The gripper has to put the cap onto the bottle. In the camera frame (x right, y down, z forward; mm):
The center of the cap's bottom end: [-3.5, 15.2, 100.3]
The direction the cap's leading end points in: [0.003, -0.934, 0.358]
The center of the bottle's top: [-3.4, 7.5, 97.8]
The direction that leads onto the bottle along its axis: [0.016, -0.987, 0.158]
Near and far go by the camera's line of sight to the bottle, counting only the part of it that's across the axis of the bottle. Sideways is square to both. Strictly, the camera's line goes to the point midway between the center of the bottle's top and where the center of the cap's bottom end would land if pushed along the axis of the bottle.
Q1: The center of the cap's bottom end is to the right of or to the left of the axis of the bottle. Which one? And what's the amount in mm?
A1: 0 mm

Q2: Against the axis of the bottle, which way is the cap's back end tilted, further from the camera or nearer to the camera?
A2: nearer

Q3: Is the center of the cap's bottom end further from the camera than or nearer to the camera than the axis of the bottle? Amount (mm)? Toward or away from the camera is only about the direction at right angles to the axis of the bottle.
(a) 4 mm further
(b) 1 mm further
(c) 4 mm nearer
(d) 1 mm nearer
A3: a
